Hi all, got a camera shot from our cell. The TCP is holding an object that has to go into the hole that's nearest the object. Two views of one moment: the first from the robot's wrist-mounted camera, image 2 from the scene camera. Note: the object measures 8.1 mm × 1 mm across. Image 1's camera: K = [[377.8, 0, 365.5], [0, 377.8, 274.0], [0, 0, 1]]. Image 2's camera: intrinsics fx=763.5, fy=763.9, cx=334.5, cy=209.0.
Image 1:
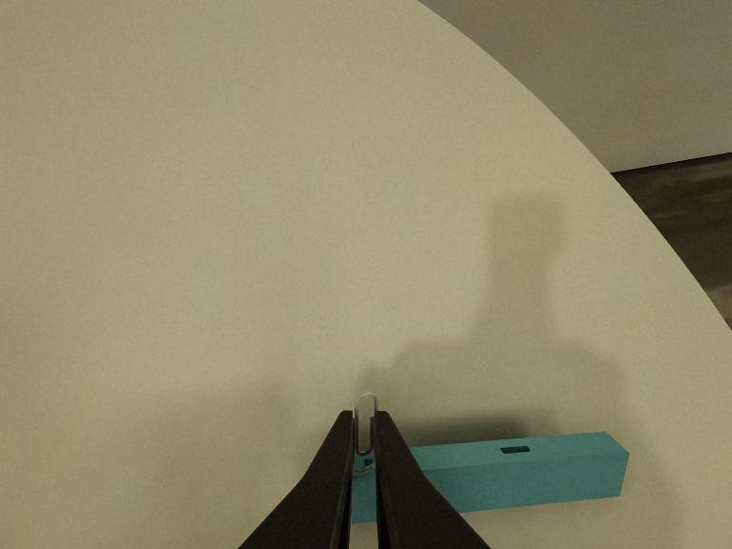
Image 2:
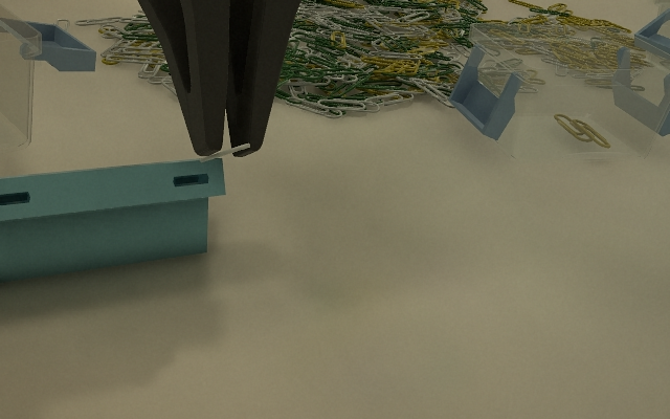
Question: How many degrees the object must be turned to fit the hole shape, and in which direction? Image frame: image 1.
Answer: 12° clockwise
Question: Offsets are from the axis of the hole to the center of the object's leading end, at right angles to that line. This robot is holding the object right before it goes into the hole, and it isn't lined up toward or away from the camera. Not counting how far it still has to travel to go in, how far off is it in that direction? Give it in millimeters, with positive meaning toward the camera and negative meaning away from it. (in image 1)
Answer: +6.1 mm
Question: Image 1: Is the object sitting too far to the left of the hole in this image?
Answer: Yes
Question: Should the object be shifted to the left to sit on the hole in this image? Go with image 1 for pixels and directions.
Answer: No
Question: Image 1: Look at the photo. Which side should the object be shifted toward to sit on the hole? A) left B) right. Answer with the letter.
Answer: B
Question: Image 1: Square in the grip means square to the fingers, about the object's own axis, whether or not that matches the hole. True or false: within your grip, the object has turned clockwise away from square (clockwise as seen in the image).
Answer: False
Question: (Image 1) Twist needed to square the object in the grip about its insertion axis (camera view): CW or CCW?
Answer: CW
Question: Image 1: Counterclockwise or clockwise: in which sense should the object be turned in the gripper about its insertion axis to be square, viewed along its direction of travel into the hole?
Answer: Clockwise
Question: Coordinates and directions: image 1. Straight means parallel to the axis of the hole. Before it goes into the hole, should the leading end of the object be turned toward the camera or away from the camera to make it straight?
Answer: toward
